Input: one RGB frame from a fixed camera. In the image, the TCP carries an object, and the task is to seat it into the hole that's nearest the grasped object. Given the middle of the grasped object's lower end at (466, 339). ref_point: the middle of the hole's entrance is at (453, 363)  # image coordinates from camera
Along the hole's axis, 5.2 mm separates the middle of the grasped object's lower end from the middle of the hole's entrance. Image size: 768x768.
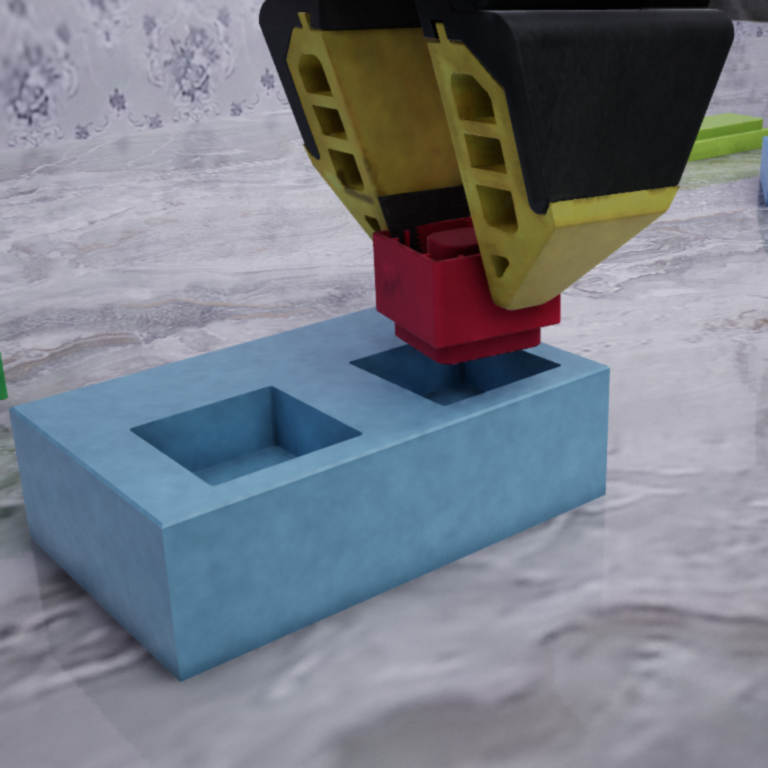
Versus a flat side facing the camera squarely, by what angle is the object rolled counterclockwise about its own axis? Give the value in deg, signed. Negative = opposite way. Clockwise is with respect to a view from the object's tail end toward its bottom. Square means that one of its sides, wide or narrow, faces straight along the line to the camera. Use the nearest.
28

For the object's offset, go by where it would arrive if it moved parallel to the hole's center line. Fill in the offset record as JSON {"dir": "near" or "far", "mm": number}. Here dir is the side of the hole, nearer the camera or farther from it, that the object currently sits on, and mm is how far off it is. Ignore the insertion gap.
{"dir": "far", "mm": 2}

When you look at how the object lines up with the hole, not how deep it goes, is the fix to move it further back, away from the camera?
No

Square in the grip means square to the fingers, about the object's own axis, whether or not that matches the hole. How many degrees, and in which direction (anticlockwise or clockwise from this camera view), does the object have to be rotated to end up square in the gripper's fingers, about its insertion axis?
11°, anticlockwise

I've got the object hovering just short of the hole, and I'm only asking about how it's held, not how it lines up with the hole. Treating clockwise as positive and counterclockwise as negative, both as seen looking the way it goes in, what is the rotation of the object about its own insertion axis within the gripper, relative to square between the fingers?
11°

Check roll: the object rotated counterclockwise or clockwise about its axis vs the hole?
clockwise

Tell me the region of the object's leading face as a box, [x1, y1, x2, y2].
[390, 314, 546, 367]

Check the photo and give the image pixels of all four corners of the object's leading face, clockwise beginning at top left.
(390, 333), (488, 314), (546, 345), (442, 367)

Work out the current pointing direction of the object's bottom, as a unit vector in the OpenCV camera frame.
[0.05, 0.93, 0.37]

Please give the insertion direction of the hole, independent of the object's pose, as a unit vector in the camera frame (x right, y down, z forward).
[0.04, 0.93, 0.38]

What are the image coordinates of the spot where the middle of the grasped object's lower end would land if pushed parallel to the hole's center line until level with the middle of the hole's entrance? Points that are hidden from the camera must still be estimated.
(466, 360)

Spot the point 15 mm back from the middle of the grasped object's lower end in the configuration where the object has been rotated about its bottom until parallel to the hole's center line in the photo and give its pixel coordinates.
(465, 277)
